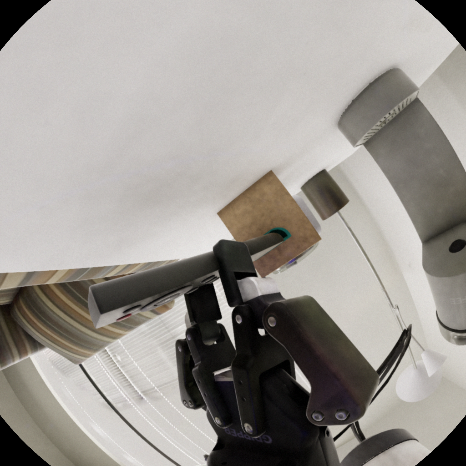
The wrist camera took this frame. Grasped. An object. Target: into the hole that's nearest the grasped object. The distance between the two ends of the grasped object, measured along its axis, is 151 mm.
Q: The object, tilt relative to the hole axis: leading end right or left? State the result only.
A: right
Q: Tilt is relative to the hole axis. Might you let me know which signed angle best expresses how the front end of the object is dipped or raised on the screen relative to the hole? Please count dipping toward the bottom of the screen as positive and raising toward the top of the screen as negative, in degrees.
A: -3°
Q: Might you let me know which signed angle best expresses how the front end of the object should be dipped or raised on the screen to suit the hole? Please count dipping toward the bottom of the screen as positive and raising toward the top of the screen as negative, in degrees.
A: +3°
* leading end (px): (265, 244)
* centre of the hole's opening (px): (268, 241)
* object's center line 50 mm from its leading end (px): (233, 257)
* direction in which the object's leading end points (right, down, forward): [0.60, -0.14, 0.79]
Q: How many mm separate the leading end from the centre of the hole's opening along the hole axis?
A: Unclear when looking along the axis: about 4 to 25 mm. A side view would help.
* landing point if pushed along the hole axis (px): (268, 242)
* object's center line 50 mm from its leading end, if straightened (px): (253, 256)
